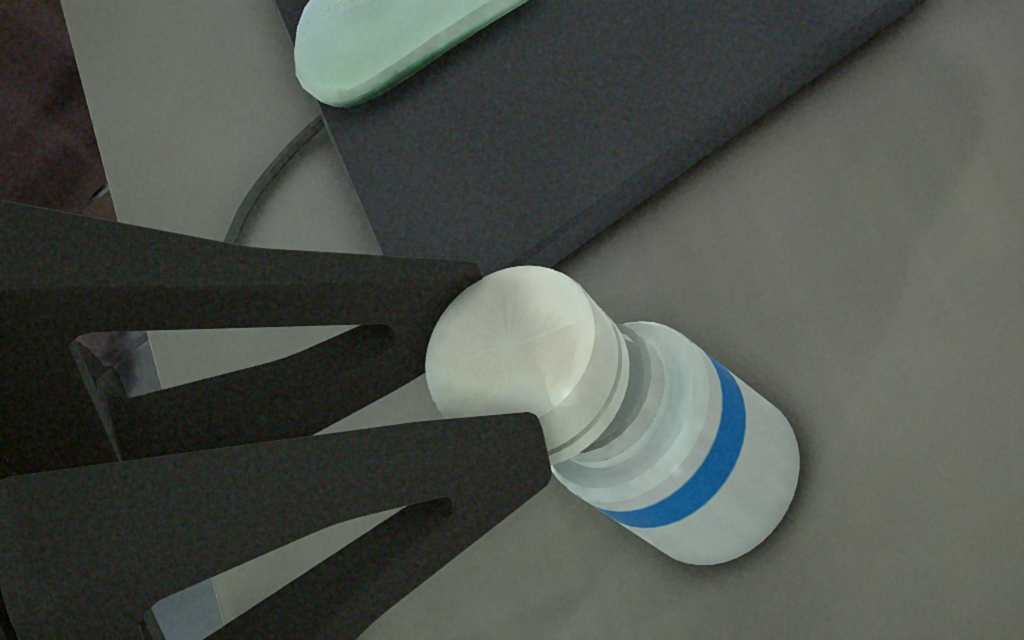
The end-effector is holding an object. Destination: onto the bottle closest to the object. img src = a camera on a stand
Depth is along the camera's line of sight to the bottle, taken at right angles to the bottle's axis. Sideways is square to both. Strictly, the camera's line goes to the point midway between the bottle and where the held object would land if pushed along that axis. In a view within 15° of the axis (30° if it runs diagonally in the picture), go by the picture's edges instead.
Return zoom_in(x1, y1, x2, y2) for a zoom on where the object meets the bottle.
zoom_in(380, 210, 690, 520)
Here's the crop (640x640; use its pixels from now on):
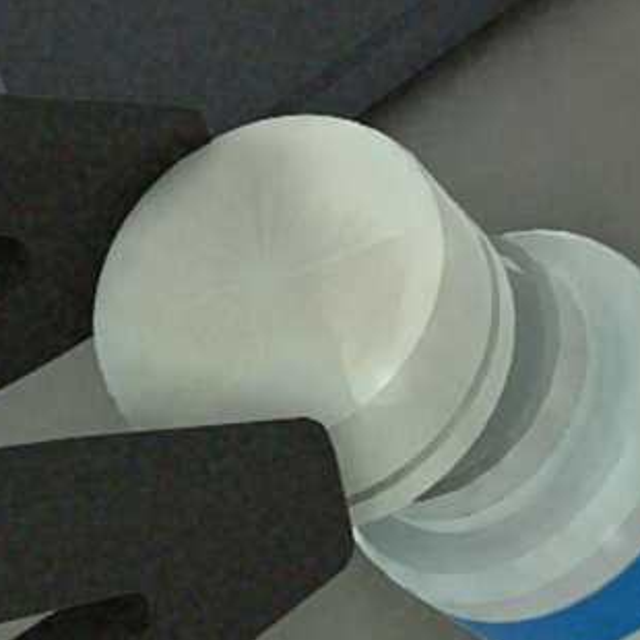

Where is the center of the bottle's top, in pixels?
x=434, y=365

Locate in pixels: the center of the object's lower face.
x=333, y=358

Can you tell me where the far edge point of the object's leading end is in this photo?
x=209, y=263

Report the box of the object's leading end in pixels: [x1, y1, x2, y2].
[157, 186, 514, 535]

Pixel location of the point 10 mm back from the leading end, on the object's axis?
x=276, y=294

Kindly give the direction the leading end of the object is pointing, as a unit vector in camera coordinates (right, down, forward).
[0.40, 0.45, 0.80]

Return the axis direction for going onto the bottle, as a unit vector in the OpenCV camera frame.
[0.55, 0.41, 0.73]

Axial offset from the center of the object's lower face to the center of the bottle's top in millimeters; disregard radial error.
8.6 mm

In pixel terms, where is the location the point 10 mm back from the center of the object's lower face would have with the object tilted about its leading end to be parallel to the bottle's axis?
x=255, y=301

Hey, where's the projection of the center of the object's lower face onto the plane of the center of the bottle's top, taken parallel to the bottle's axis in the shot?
x=398, y=405

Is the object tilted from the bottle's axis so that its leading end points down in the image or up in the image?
down

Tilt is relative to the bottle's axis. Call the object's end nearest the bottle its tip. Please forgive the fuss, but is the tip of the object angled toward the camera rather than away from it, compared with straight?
No

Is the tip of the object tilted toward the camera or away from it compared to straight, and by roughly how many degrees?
Away from the camera, 7°

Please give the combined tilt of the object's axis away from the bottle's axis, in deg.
10°
